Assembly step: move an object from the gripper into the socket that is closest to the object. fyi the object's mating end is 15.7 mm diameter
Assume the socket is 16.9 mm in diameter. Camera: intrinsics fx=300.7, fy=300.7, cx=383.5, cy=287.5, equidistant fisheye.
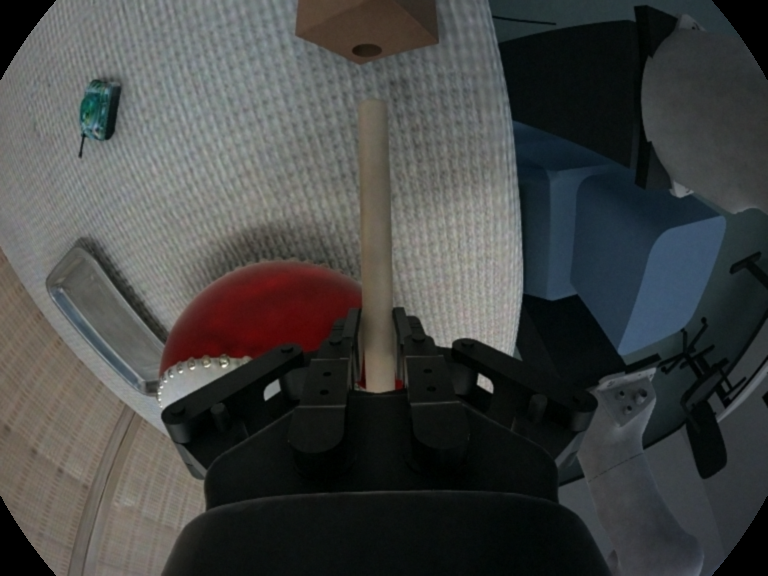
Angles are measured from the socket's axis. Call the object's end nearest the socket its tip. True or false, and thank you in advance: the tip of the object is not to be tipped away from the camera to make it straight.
True

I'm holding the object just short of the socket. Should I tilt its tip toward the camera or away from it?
Toward the camera.

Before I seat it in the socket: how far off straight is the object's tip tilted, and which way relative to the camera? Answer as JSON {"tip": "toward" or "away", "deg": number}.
{"tip": "away", "deg": 9}

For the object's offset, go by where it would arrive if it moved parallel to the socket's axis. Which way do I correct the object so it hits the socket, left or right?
left

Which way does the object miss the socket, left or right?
right
